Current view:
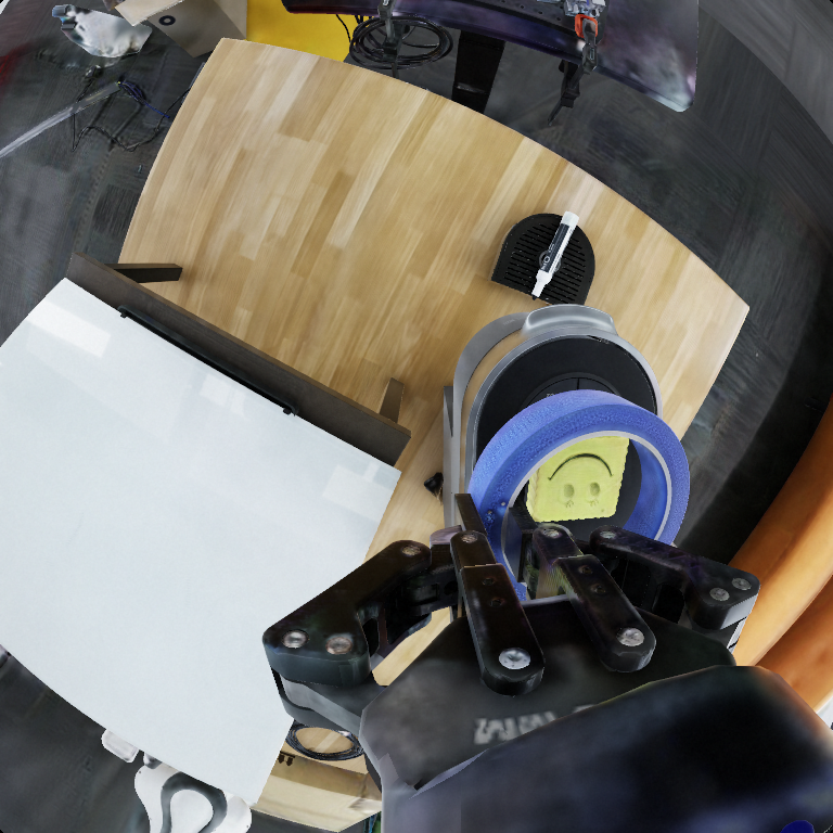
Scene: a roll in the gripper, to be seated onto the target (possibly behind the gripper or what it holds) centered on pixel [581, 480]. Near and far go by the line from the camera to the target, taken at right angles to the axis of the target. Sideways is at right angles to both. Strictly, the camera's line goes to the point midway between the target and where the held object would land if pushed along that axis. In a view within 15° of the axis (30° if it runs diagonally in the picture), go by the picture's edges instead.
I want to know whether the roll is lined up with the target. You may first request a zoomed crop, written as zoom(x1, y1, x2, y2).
zoom(440, 400, 740, 700)
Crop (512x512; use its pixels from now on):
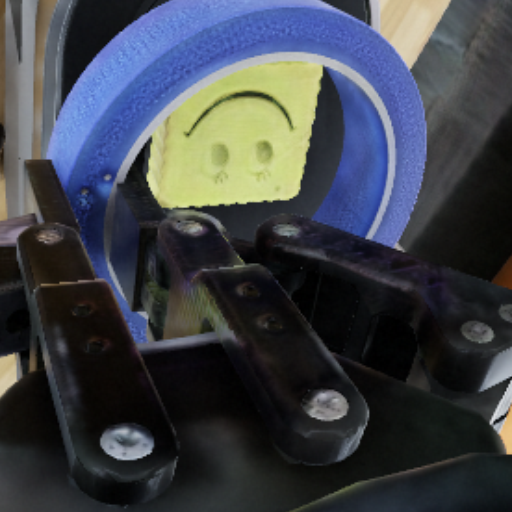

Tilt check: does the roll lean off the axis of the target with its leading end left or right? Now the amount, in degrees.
Left, 4°

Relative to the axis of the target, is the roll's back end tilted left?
No

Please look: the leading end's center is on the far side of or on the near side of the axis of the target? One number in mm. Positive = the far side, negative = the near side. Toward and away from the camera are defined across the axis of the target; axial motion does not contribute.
-10.6

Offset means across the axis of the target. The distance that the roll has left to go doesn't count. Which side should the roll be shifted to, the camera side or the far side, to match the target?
The far side, 10.6 mm.
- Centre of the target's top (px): [240, 137]
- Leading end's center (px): [226, 165]
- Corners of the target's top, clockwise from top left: [170, 63], [326, 59], [298, 200], [153, 211]
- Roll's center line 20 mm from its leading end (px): [254, 201]
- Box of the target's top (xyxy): [153, 59, 326, 211]
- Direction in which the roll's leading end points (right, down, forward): [-0.02, -0.27, 0.96]
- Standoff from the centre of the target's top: 22.1 mm
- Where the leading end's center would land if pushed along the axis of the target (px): [203, 129]
